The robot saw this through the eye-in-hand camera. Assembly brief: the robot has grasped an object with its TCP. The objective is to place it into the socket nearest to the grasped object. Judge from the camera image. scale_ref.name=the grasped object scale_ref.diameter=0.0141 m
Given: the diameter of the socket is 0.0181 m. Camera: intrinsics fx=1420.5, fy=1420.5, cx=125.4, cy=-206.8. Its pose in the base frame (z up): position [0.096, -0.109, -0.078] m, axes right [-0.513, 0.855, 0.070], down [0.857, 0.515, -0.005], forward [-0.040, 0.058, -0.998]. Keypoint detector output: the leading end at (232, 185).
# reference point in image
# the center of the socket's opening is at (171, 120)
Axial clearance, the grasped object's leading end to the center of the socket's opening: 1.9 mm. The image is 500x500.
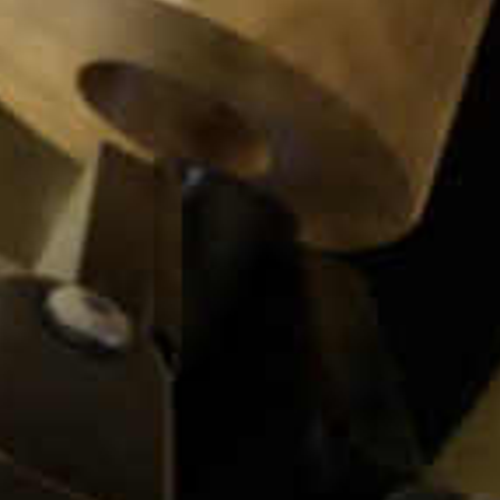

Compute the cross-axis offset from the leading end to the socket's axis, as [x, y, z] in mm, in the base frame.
[-0.4, -7.4, 0.8]

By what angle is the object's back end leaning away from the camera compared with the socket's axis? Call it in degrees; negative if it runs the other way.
6.8

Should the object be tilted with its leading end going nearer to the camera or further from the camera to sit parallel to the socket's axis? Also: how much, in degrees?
6.8° further

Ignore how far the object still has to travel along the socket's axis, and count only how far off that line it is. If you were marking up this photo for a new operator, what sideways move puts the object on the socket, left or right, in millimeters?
Left, 7.0 mm

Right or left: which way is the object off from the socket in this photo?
It's off to the right.

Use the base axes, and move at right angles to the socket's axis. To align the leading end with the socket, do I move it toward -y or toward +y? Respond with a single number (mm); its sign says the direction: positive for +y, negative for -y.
-7.4

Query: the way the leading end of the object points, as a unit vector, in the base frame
[-0.92, -0.04, -0.39]

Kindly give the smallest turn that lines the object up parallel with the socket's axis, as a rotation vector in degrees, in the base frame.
[1, -6, -2]

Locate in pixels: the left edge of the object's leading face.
(157, 149)

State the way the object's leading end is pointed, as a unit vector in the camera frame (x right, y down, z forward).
[0.41, -0.80, 0.43]

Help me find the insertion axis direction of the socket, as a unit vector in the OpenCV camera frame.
[0.41, -0.74, 0.53]

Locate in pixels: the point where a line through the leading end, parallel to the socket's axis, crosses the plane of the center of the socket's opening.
(240, 166)

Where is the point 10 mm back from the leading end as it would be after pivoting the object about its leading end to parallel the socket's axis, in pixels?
(187, 293)
